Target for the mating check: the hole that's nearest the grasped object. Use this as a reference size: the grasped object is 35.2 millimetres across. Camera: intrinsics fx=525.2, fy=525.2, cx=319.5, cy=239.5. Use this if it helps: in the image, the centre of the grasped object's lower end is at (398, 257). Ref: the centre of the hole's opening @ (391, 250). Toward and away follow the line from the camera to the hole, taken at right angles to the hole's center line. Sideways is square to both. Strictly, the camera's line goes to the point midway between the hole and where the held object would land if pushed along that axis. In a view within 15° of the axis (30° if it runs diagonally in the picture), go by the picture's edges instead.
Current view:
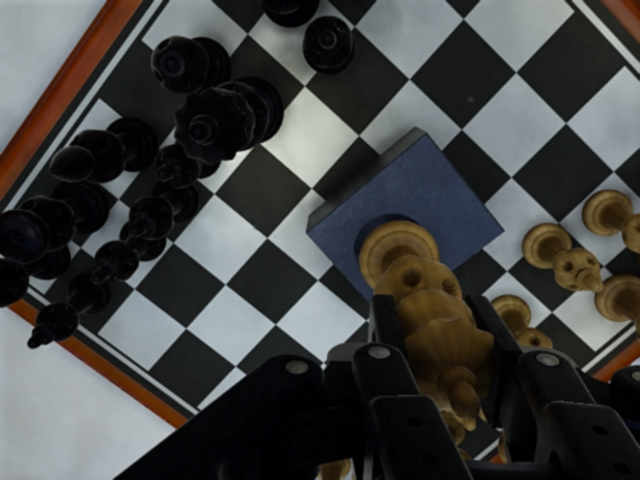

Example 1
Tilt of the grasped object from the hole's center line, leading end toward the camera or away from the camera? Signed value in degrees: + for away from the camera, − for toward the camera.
1

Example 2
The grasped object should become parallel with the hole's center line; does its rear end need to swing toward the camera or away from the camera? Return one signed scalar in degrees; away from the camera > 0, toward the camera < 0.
1

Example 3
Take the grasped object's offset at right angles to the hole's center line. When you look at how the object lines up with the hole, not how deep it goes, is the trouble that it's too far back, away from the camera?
No

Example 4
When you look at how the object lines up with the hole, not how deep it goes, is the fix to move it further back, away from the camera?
Yes
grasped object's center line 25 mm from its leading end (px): (405, 276)
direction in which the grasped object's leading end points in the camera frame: [0.03, -0.26, 0.96]
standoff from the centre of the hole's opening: 33.3 mm
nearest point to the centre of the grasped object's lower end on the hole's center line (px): (399, 272)
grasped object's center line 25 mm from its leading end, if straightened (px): (405, 277)
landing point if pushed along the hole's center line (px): (390, 237)
